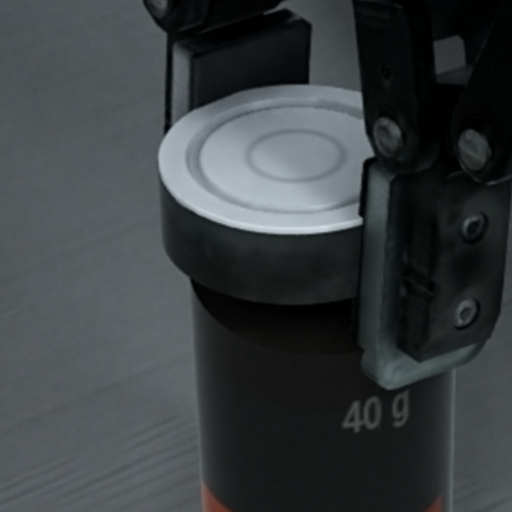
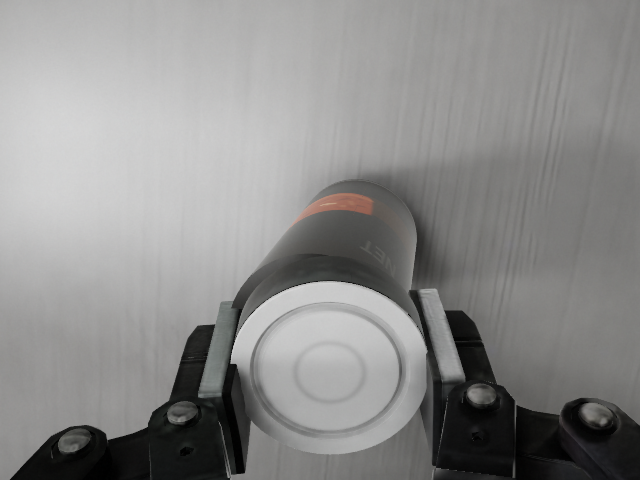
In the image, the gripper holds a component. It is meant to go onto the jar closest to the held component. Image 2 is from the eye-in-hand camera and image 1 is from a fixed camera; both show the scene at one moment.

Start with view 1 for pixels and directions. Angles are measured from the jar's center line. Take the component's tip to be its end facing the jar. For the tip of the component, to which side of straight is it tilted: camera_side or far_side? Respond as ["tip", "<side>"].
["tip", "camera_side"]

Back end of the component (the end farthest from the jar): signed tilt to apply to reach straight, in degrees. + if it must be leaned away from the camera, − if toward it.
-10.2°

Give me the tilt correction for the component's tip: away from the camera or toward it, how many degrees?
Away from the camera, 10.2°

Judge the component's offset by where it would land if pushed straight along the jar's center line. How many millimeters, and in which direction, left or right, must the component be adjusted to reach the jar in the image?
3.7 mm, right

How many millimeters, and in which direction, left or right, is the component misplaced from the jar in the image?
3.7 mm, left

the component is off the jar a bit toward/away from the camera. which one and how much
away, 2.5 mm

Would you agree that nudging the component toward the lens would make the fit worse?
No
